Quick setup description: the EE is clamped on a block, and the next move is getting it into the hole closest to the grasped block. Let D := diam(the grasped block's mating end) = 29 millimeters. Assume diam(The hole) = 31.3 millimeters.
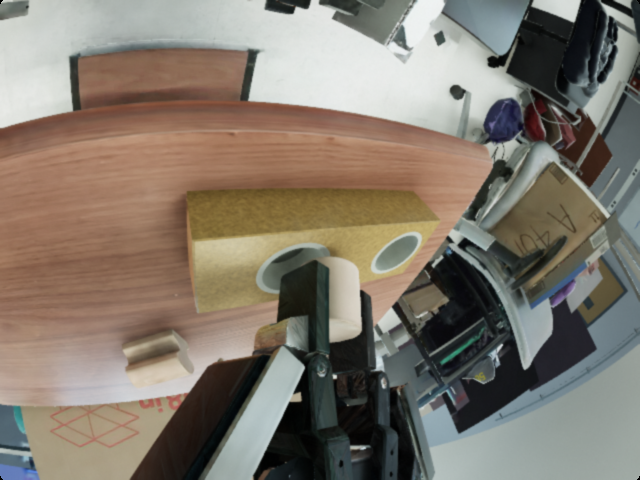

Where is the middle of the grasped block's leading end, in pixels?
[328, 273]
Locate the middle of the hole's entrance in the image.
[294, 270]
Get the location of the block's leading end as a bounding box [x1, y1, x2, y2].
[297, 255, 358, 288]
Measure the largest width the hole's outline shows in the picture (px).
67 px
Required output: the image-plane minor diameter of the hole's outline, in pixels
36 px
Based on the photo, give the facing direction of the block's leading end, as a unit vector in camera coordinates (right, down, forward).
[0.02, -0.78, 0.63]
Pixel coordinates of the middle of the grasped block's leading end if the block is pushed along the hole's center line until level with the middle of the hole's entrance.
[322, 262]
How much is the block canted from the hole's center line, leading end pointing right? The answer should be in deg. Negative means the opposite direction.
+24
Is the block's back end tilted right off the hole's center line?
no
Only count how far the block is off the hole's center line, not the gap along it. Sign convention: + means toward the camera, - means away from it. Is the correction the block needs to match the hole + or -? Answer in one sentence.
The correction is +.
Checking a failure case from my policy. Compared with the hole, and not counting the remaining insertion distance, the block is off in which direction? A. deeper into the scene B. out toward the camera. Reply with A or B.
A
